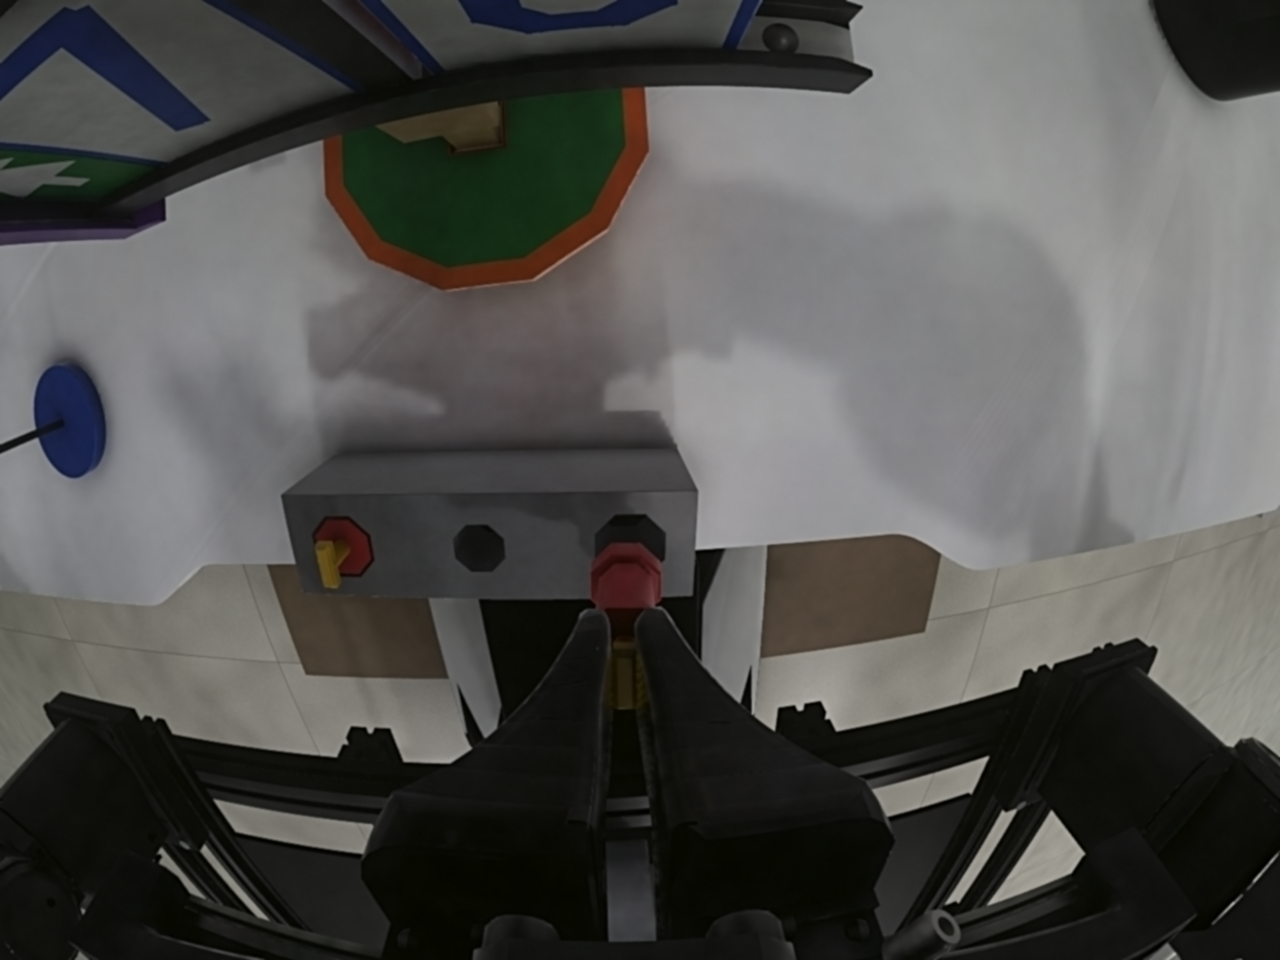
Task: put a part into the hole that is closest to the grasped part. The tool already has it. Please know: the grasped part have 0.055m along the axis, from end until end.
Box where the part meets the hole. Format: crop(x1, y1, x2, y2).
crop(410, 460, 730, 780)
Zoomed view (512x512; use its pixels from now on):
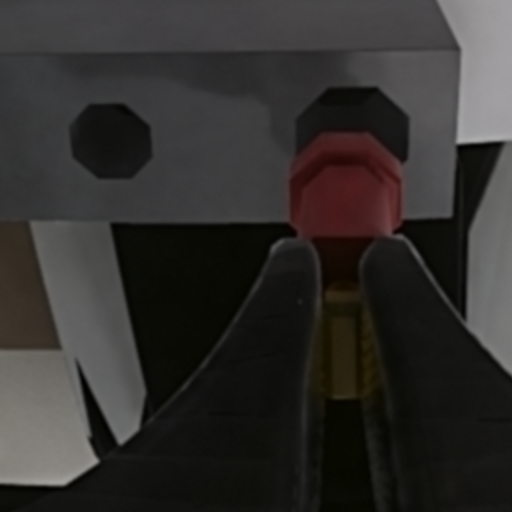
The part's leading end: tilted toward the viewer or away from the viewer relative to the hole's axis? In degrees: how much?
5.3° away
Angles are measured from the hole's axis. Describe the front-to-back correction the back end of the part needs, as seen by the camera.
Leaning away from the camera
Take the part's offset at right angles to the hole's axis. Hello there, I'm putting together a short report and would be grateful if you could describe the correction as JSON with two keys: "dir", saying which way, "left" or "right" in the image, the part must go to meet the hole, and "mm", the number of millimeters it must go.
{"dir": "right", "mm": 2.2}
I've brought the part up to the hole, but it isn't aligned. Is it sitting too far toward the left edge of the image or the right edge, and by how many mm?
The left edge, 2.2 mm
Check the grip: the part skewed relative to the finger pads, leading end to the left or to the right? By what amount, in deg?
1.1° right
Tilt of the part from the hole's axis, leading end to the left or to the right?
Right
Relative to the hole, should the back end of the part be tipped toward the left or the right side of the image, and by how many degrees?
Toward the right side, 2.8 degrees
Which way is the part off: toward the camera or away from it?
Away from the camera, 1.7 mm.
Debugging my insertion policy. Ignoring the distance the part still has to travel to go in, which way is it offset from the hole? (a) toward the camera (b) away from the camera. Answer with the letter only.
b
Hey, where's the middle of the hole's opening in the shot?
(352, 139)
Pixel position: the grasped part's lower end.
(345, 180)
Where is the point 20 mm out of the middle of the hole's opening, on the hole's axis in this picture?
(359, 191)
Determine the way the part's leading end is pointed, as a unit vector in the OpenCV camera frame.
[-0.02, -0.25, 0.97]
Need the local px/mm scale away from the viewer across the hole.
4.8
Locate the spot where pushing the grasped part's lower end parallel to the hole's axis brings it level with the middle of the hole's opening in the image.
(342, 148)
